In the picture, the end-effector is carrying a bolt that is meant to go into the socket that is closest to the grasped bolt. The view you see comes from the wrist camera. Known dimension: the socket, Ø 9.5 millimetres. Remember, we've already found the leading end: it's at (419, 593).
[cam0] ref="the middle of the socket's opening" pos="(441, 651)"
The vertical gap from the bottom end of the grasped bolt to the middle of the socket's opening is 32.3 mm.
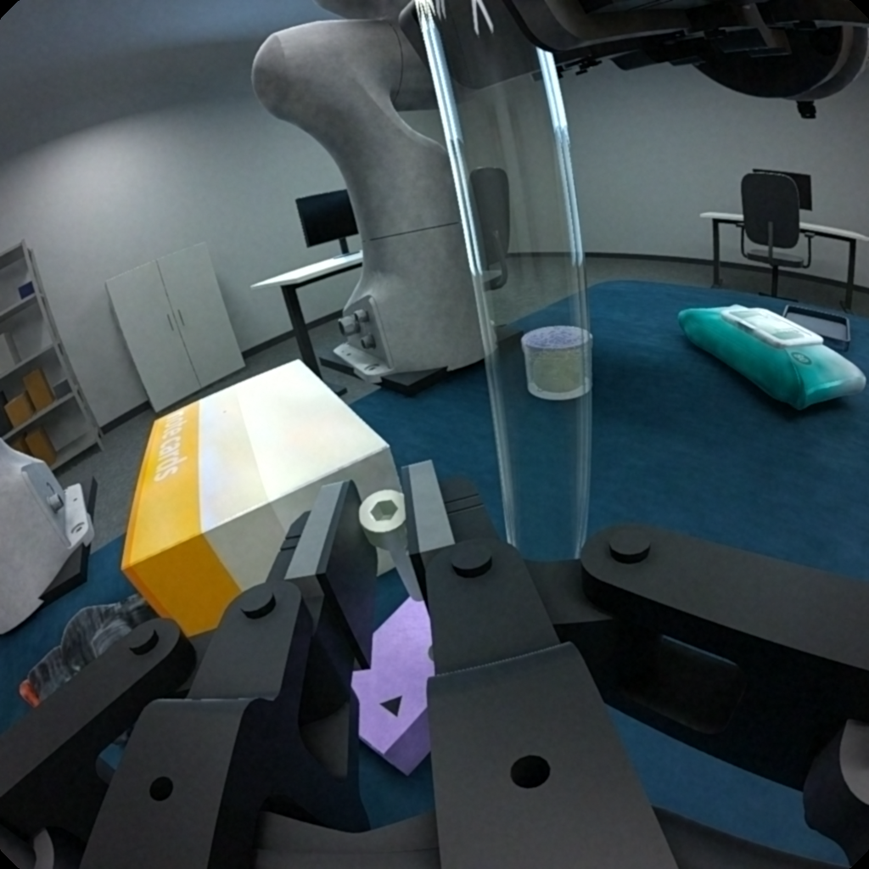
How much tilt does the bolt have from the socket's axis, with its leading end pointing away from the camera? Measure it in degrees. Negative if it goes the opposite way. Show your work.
If it were straight, the bolt would be seen about 40° from end-on
It's seen about 28° from end-on
Its rear end leans 40 - 28 = 12° closer to the camera, so its leading end points farther from the camera
Answer: 12
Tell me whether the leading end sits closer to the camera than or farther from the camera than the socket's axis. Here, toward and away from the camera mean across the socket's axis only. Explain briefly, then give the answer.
Leading end at (419, 593), socket at (441, 651)
Gap along the axis ≈ 32.3 mm
Pushed straight in, it lands at (439, 647)
Its miss has a component of 4.8 px farther from the camera
Scale that way ≈ 2.36 px/mm
Offset = 4.8 / 2.36 = 2.0 mm
Answer: Farther
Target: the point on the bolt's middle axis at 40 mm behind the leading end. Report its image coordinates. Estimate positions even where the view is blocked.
(385, 514)
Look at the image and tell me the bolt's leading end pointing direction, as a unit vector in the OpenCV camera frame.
[0.16, 0.73, 0.66]
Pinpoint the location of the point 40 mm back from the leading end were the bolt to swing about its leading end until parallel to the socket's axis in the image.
(384, 489)
